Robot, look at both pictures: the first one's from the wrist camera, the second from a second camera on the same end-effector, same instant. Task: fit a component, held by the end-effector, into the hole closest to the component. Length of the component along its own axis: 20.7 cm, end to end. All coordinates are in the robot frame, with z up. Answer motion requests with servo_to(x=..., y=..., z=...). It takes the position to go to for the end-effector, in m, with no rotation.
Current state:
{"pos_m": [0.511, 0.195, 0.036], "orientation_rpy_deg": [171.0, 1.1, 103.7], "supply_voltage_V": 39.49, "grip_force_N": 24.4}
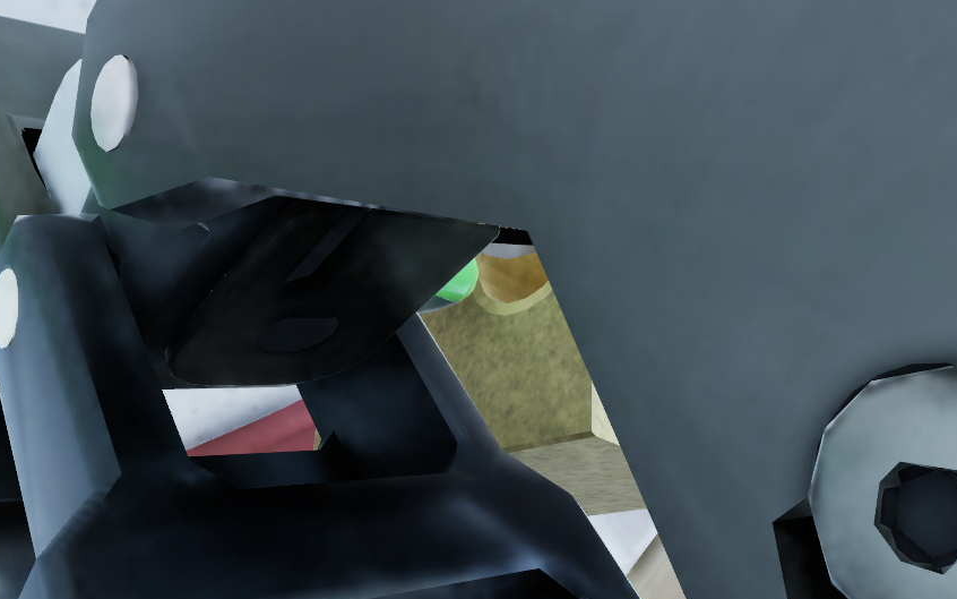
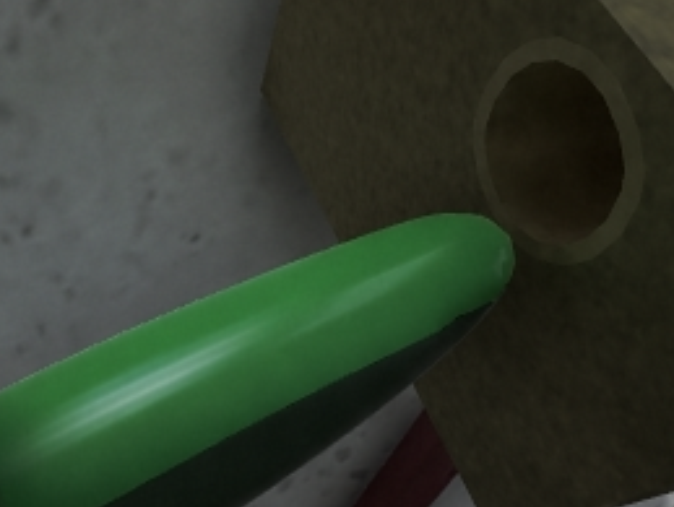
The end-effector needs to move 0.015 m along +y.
servo_to(x=0.511, y=0.210, z=0.036)
